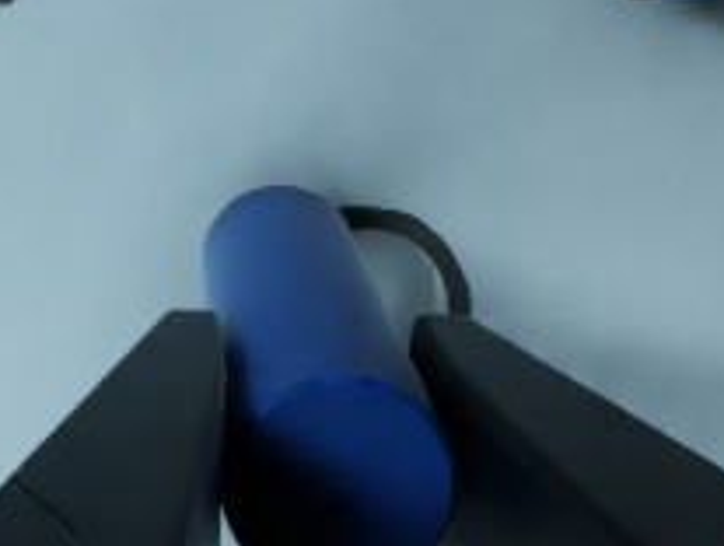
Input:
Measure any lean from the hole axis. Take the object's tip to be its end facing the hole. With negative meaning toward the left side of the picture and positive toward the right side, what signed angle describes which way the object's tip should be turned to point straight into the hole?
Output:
+2°
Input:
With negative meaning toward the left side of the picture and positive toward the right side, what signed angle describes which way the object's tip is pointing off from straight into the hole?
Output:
-2°
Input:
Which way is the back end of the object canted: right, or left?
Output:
It's canted right.
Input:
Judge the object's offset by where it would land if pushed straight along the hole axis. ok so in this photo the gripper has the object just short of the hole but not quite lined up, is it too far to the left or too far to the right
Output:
too far to the left
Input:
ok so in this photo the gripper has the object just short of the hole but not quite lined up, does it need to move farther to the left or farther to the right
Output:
farther to the right
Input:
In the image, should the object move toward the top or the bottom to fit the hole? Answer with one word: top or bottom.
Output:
bottom
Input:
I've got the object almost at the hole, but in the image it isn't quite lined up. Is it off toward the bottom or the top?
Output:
top
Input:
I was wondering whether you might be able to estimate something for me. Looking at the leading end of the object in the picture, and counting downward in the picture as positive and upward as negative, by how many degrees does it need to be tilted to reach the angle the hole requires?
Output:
+9°
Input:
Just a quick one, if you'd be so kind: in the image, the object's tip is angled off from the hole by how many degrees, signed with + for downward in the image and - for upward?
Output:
-9°
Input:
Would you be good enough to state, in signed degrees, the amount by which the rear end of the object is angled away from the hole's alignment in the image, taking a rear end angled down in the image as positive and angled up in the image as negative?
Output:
+9°
